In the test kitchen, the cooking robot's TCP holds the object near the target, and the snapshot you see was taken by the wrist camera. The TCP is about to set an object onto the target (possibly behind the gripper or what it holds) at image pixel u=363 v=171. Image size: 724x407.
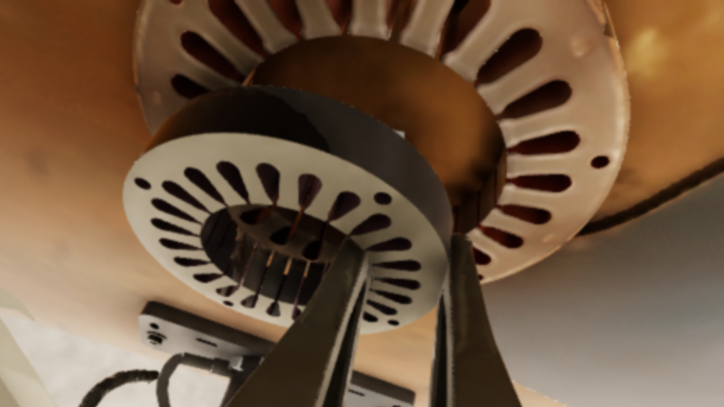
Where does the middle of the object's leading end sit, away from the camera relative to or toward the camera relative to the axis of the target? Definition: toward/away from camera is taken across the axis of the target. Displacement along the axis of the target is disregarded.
Away

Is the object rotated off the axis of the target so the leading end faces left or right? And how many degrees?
1 degree left

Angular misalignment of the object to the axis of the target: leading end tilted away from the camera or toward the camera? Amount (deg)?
0 degrees
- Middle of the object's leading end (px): (303, 216)
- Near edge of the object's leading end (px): (334, 96)
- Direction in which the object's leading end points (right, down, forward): [0.18, -0.80, 0.57]
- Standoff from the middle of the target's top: 10 mm
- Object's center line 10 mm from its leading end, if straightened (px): (293, 242)
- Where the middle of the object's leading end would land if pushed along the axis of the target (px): (312, 192)
